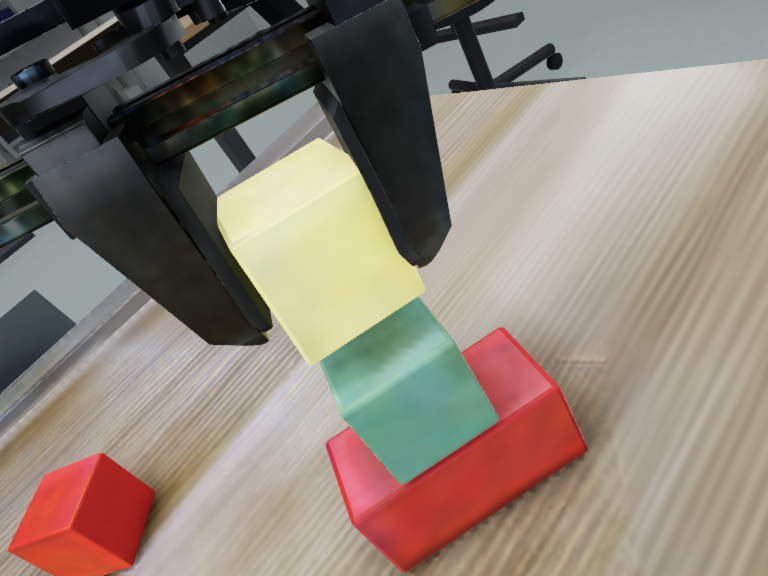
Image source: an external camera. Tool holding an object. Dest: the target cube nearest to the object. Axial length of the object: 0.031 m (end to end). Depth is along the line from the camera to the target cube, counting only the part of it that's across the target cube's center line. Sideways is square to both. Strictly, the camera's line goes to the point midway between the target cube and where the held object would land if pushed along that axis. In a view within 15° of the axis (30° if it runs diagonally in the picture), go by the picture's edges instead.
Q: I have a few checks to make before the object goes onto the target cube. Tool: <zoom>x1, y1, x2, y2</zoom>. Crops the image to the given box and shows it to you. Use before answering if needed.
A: <zoom>140, 120, 510, 490</zoom>
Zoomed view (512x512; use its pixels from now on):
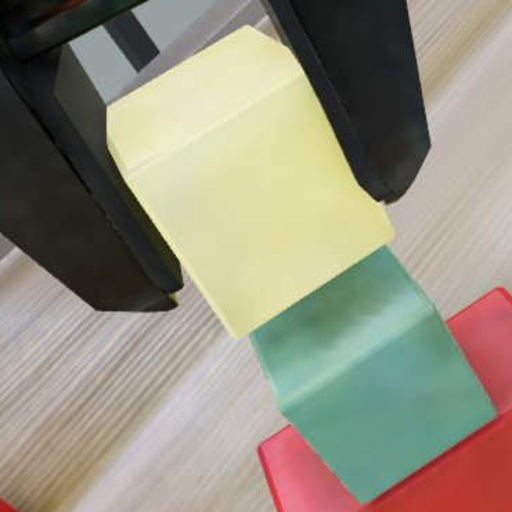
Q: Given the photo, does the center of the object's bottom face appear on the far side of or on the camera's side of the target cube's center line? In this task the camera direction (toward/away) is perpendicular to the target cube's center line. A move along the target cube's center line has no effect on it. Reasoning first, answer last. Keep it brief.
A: Lower end at (285, 249), target cube at (326, 306)
Gap along the axis ≈ 11.7 mm
Pushed straight on, it lands at (318, 296)
Its miss has a component of 12.2 px away from the camera
Scale that way ≈ 3.62 px/mm
Offset = 12.2 / 3.62 = 3.4 mm
So: Far side
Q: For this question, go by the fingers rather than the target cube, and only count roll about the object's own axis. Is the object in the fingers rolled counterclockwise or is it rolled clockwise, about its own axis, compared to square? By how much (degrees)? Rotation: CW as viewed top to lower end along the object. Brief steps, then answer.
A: Across its lower end, its midline runs from (210, 298) to (358, 202)
Square in the fingers, that would run from (207, 290) to (363, 209)
So it's rolled about 10° counterclockwise
So: Counterclockwise, 10°
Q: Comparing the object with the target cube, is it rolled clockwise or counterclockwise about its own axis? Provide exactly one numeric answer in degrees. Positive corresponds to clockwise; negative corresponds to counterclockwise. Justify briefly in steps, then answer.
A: Across its lower end, its midline runs from (210, 298) to (358, 202)
Matched to the target cube, that would run from (208, 294) to (361, 206)
So it's rolled about 6° counterclockwise
So: -6
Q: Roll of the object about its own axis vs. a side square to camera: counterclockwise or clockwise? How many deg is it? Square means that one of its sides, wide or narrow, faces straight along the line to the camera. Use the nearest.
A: Counterclockwise, 5°
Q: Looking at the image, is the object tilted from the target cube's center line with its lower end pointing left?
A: Yes
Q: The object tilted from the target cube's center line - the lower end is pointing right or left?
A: Left
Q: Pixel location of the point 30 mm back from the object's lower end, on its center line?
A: (195, 94)
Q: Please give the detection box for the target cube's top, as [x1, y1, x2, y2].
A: [234, 219, 435, 411]
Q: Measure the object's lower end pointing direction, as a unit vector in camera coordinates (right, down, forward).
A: [0.39, 0.75, 0.54]
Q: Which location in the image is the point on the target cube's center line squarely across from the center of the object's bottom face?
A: (292, 258)
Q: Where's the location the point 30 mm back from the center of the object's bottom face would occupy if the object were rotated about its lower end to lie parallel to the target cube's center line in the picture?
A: (182, 105)
